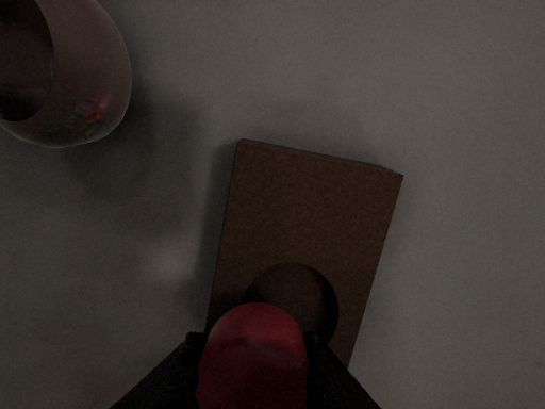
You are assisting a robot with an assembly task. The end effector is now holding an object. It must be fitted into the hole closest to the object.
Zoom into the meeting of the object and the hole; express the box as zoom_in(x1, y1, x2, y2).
zoom_in(60, 89, 380, 409)
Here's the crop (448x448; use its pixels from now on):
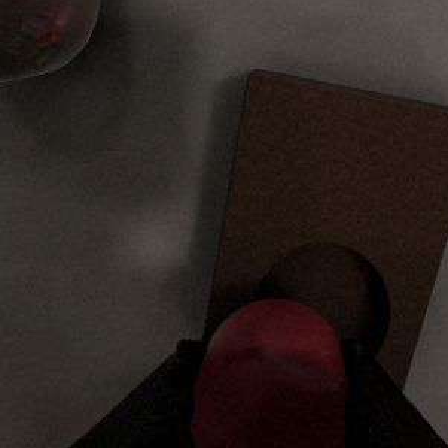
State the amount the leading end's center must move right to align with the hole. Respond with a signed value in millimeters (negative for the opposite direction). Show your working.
Leading end at [272, 379], hole at [319, 322]
Gap along the axis ≈ 10.0 mm
Pushed straight in, it lands at [274, 347]
Its miss has a component of 45.2 px left
Scale that way ≈ 4.69 px/mm
Offset = 45.2 / 4.69 = 9.6 mm
So: 9.6
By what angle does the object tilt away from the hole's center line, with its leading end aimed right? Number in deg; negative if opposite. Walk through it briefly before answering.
Leading end at [272, 379]
10 mm back along its center line: [270, 417]
If it were straight, that would be at [270, 418]
The difference has a component of 0.5 px left
At about 5.73 px/mm, that's 0.5 / 5.73 = 0.1 mm
Its tail end leans asin(0.1 / 10) = 1° that way, so its leading end points right
So: 1
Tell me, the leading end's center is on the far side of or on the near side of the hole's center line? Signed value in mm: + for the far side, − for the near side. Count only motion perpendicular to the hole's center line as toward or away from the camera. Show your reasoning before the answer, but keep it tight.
Leading end at [272, 379], hole at [319, 322]
Gap along the axis ≈ 10.0 mm
Pushed straight in, it lands at [274, 347]
Its miss has a component of 24.6 px to the far side
Scale that way ≈ 4.16 px/mm
Offset = 24.6 / 4.16 = 5.9 mm
So: 5.9
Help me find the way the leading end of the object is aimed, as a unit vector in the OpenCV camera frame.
[0.00, -0.23, 0.97]
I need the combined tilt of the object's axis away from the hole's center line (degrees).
1 degree
